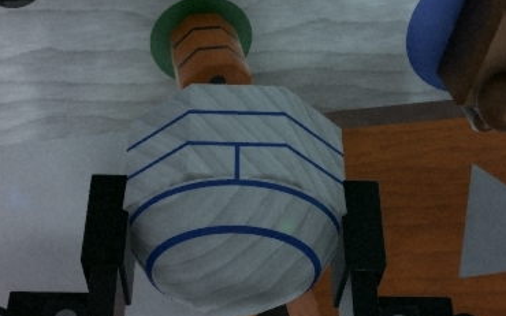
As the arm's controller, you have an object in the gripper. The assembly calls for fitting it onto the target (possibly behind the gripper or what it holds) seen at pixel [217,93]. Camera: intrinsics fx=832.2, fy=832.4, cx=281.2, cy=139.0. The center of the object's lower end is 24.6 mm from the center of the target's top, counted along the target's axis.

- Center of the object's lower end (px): (235, 151)
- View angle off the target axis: 38 deg
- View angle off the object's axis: 53 deg
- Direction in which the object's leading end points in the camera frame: [-0.02, -0.79, 0.61]
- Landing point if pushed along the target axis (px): (213, 75)
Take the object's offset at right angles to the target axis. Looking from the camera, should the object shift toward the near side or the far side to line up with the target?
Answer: Far side
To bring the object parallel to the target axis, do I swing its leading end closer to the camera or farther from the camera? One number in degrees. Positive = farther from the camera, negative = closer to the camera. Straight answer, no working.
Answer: 10
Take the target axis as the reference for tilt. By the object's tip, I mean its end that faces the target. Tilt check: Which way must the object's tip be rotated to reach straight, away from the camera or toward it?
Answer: The tip must be rotated 10° away from the camera.
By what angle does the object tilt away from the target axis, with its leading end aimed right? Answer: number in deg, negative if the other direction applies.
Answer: 13
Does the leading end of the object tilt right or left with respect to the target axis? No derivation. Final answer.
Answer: Right
